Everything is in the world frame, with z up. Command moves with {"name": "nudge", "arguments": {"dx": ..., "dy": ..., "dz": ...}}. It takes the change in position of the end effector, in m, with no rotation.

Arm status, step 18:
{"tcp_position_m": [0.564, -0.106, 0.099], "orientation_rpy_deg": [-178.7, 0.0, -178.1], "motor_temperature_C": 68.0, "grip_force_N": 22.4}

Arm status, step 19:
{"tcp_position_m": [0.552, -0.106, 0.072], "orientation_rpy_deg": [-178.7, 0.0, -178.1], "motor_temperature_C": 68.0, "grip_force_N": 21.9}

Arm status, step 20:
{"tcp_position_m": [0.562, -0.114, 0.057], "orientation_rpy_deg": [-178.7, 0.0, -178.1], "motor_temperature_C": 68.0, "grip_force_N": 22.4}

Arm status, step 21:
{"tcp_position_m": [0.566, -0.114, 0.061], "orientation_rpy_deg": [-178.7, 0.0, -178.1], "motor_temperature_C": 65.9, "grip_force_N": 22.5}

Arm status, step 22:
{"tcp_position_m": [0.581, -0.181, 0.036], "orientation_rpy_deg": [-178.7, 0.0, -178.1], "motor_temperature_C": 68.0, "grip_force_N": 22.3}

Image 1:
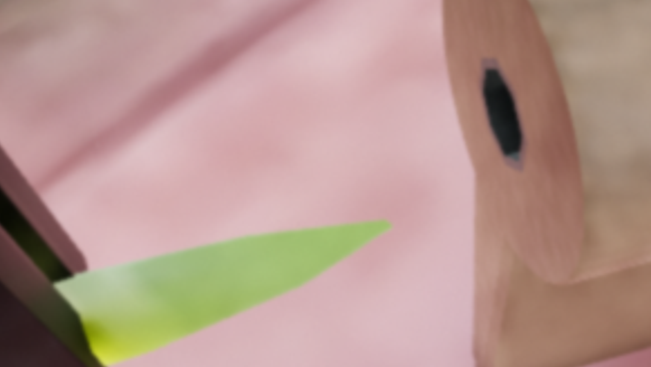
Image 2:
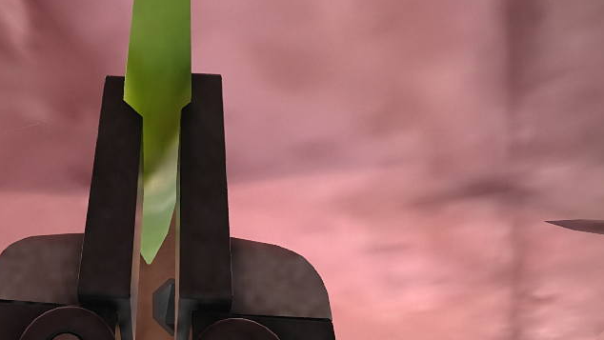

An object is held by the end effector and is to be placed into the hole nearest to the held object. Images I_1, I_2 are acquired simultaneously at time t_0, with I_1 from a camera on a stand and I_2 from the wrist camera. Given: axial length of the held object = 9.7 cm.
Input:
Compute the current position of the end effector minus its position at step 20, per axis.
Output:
[0.019, -0.067, -0.021]
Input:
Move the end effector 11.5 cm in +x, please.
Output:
{"name": "nudge", "arguments": {"dx": 0.115, "dy": 0.000, "dz": 0.000}}
